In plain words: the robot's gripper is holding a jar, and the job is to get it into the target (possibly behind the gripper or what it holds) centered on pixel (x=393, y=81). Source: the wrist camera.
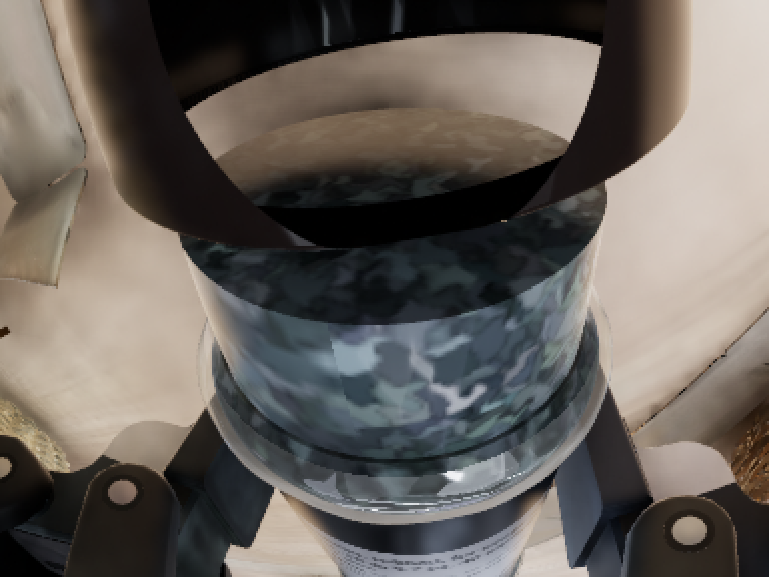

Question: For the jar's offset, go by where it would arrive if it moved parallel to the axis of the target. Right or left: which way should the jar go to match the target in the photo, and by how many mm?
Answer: Right, 1.9 mm

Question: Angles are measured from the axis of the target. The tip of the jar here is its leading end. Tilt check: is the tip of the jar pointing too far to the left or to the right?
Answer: right

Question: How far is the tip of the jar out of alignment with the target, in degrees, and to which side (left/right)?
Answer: 5.7 degrees, right

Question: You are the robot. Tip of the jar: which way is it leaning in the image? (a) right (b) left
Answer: a
